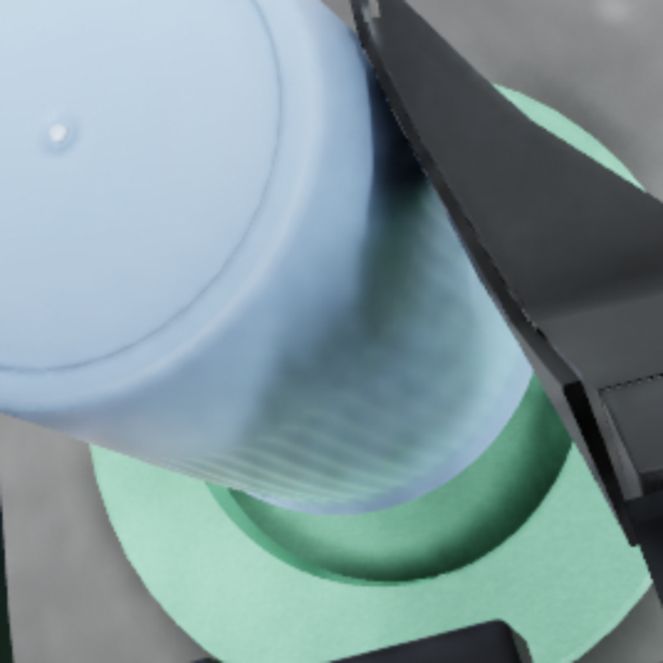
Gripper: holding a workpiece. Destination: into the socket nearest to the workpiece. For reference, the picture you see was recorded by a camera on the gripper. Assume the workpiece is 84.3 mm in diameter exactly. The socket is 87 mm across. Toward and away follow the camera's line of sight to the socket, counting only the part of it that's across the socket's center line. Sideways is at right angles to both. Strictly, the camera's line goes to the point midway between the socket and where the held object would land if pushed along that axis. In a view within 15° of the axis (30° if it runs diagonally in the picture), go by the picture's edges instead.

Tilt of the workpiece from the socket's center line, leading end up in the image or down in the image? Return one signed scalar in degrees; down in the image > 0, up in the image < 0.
0
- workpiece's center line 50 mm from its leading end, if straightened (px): (247, 244)
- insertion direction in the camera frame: [0.30, 0.26, 0.92]
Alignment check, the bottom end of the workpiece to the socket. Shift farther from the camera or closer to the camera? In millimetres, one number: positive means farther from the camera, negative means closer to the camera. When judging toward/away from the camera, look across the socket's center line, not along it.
-9.8
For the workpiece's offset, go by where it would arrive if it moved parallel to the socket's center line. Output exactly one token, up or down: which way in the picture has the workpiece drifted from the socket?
up
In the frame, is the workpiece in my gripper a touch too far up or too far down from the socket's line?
up
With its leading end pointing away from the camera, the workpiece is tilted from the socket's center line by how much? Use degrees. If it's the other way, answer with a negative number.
0
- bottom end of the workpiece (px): (334, 298)
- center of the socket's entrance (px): (368, 365)
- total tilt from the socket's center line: 0°
